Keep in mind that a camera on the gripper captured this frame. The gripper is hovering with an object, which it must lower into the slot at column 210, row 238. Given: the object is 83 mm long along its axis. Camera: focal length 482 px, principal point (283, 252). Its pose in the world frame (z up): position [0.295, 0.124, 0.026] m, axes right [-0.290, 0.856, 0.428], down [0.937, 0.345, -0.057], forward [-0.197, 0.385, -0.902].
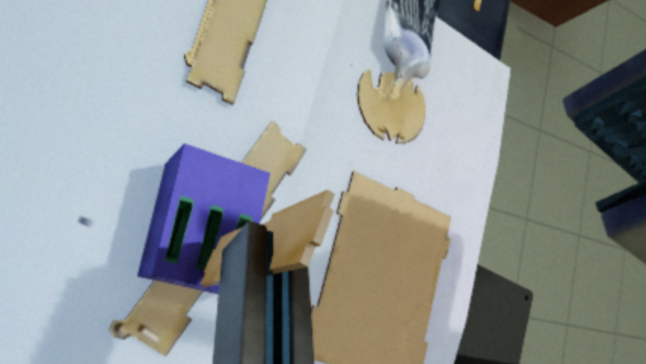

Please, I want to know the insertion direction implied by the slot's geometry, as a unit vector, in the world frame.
[0.00, 0.00, -1.00]
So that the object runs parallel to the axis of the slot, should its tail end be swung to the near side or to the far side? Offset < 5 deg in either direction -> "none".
none
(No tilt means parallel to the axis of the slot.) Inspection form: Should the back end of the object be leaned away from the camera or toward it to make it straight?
The back end should be leaned 3° toward the camera.
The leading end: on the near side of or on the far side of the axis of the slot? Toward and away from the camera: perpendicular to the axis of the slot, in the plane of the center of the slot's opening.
Near side
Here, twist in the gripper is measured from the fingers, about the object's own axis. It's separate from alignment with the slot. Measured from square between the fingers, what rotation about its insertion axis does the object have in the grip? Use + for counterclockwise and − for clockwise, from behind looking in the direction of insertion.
-13°
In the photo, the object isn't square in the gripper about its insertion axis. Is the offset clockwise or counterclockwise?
Clockwise
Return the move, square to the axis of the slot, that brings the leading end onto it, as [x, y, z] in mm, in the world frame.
[-9.6, -2.7, 0.0]
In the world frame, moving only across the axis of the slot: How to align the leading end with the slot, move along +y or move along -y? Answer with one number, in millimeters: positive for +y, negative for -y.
-2.7
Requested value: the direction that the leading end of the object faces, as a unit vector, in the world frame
[0.08, -0.02, -1.00]
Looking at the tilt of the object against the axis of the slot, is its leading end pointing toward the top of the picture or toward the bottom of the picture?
Down
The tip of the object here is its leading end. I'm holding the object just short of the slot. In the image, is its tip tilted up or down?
Down
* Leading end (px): (211, 262)
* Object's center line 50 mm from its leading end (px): (265, 244)
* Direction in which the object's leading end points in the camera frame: [-0.46, 0.13, 0.88]
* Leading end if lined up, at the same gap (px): (212, 237)
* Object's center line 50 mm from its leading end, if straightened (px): (259, 256)
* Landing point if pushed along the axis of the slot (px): (209, 262)
